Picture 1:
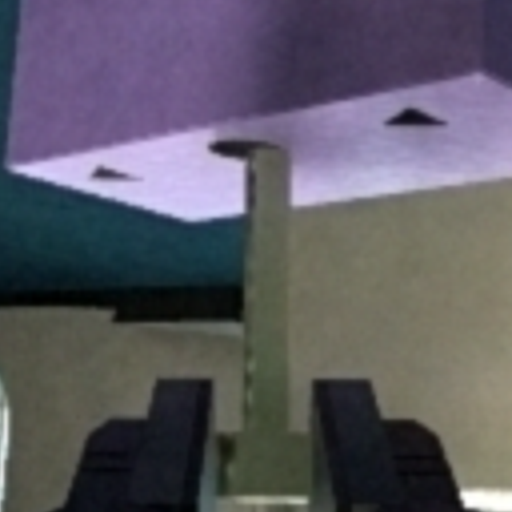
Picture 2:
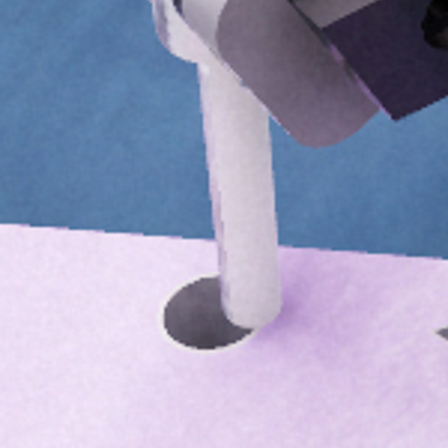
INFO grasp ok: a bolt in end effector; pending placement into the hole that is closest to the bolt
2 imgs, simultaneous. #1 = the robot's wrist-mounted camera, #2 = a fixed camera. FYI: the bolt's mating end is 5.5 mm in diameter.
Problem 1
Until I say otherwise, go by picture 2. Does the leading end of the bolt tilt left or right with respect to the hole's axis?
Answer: left
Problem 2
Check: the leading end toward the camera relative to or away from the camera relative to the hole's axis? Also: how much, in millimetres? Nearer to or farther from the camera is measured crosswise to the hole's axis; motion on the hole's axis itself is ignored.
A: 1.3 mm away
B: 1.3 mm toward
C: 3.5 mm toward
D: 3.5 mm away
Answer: B
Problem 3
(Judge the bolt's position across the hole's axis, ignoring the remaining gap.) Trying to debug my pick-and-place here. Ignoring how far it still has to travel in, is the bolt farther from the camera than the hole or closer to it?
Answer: Closer
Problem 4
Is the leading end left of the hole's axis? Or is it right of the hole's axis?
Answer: right
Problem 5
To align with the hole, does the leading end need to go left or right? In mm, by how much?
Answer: 3.7 mm left
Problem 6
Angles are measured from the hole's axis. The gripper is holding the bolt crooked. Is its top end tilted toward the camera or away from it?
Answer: toward
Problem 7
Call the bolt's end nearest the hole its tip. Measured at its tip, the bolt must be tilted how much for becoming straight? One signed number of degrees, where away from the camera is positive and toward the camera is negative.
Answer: -2°
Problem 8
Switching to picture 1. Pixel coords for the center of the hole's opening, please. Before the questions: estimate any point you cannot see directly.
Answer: (246, 150)
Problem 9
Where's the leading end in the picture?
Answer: (268, 152)
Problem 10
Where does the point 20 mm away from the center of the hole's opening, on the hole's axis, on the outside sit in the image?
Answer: (235, 310)
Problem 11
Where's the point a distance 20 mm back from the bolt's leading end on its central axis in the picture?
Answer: (266, 315)
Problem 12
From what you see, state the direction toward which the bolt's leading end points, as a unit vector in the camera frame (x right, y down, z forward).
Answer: [0.01, -0.98, 0.19]
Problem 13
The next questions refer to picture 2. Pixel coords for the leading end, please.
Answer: (252, 307)
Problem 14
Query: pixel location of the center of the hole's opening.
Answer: (212, 311)
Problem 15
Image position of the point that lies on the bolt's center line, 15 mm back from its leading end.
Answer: (242, 191)
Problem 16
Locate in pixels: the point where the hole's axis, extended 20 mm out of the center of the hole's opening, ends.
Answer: (182, 151)
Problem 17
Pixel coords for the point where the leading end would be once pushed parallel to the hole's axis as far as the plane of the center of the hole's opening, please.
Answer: (253, 314)
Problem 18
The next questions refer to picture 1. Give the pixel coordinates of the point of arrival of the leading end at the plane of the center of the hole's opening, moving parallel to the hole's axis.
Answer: (269, 145)
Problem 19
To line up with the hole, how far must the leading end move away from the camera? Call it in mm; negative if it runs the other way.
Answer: 2.9
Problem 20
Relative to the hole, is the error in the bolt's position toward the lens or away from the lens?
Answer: Toward the lens
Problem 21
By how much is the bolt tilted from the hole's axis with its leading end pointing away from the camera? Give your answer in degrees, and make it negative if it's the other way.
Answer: 2
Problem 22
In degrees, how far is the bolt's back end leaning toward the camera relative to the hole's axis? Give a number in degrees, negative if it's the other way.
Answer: 2
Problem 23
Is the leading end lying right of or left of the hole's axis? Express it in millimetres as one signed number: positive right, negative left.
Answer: 2.8
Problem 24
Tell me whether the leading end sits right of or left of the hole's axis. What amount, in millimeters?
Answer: 2.8 mm right
